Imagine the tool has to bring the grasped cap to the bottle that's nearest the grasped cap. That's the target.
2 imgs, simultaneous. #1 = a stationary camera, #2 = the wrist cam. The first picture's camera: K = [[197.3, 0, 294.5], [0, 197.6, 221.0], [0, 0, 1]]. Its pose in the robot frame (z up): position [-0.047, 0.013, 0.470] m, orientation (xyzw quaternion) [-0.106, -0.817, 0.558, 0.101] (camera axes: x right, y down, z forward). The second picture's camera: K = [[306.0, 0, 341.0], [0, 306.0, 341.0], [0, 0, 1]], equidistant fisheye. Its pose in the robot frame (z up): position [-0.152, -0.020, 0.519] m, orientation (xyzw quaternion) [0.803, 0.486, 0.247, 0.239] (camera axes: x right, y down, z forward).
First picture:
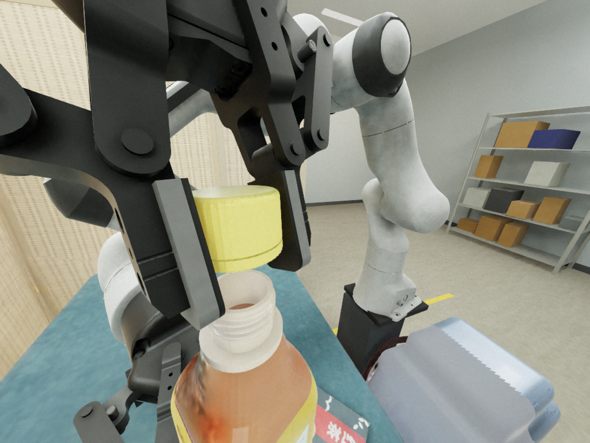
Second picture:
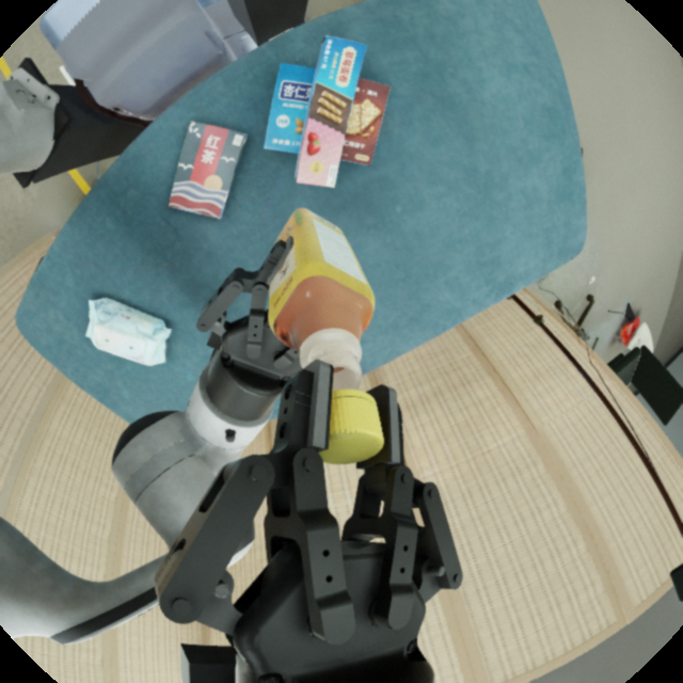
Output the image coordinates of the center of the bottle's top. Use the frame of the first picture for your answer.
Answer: (240, 287)
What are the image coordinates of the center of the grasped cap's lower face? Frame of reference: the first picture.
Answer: (239, 250)
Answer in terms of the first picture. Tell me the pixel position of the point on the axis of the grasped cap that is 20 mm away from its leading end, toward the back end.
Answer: (232, 194)
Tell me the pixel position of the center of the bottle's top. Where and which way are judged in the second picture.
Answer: (336, 383)
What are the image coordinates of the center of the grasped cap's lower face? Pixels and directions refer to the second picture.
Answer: (342, 408)
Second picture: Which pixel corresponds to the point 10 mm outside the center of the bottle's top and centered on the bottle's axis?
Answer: (339, 398)
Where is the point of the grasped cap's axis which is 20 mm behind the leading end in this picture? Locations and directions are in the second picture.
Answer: (347, 448)
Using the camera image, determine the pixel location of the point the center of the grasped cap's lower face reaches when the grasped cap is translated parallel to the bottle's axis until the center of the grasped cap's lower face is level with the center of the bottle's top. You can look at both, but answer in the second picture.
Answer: (336, 382)
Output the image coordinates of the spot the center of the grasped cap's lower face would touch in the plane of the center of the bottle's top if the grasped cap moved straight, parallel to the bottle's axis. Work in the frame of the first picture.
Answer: (241, 288)
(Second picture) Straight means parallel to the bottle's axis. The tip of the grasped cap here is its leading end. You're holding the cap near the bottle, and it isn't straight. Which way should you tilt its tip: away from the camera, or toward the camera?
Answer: away
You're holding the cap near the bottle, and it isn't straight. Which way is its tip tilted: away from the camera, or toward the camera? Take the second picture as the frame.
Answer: toward
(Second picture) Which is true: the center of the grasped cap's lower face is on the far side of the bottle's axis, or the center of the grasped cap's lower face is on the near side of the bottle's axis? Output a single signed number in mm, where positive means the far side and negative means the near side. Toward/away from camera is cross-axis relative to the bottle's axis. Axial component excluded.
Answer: 0
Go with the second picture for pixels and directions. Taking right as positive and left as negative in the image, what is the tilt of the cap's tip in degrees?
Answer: 3.6°
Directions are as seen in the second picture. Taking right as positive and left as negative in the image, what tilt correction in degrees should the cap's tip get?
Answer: -3.6°
